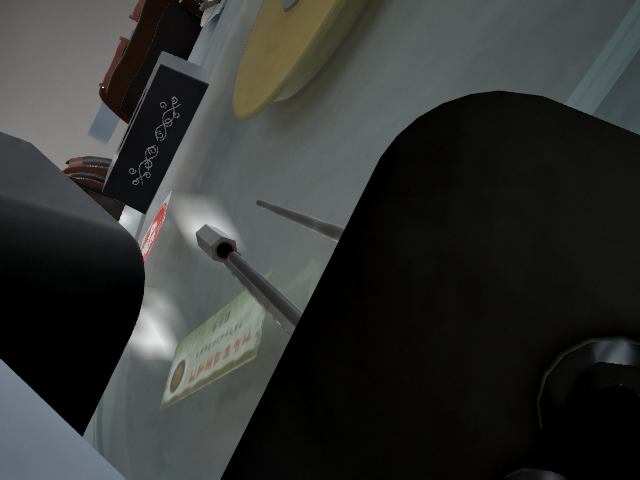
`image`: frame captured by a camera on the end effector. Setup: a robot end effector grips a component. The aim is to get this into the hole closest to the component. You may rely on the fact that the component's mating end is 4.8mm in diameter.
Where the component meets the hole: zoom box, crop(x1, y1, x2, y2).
crop(200, 210, 300, 310)
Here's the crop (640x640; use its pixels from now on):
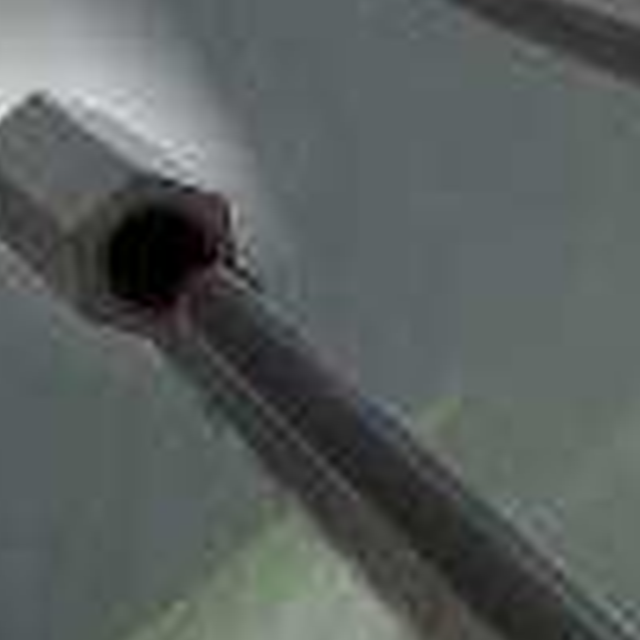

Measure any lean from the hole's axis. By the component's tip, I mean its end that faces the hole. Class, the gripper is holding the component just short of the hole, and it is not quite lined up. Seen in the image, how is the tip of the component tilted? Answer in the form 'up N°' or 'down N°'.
up 10°

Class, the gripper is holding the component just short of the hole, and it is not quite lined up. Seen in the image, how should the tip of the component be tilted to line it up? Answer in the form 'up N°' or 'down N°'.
down 10°

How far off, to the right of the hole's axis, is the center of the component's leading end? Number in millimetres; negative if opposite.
-0.1

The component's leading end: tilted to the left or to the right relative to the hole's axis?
Left

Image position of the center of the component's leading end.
(205, 296)

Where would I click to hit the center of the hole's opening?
(157, 259)

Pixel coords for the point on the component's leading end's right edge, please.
(240, 292)

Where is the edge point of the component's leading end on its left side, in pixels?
(170, 300)

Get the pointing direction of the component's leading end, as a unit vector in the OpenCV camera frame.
[-0.46, -0.31, 0.84]

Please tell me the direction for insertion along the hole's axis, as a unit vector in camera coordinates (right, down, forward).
[-0.34, -0.15, 0.93]

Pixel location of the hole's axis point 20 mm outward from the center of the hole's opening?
(227, 315)

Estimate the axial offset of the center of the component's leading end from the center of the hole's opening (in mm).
14.8 mm

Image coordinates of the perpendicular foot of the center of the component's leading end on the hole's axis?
(207, 300)

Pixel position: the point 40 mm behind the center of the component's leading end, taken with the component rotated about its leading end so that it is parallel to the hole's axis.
(372, 432)

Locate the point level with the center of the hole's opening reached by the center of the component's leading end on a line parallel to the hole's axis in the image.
(155, 255)
